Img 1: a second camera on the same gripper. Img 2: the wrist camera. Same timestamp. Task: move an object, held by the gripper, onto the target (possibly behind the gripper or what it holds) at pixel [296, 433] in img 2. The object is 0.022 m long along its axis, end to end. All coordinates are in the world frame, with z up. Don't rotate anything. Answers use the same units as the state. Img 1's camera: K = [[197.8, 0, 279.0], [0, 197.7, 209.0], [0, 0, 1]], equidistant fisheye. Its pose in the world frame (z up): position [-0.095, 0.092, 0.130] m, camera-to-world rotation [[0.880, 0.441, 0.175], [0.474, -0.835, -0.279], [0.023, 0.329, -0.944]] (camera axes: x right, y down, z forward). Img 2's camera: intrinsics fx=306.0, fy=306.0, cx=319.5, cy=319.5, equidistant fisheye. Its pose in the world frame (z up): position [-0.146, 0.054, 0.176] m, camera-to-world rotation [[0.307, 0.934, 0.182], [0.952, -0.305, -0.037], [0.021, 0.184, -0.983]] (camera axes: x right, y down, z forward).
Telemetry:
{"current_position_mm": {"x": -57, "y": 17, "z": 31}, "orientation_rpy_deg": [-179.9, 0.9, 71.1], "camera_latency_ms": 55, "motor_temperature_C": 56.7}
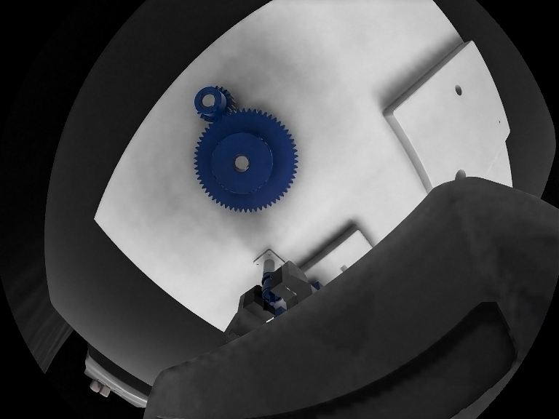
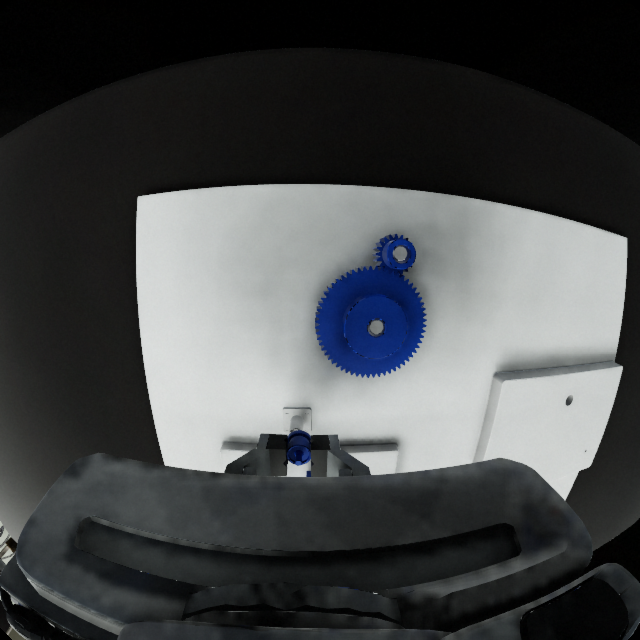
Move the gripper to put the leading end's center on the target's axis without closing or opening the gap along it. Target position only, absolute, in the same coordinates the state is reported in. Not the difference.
{"x": -59, "y": 15, "z": 31}
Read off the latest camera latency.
55 ms
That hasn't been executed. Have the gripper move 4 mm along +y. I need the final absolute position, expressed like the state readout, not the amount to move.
{"x": -57, "y": 21, "z": 31}
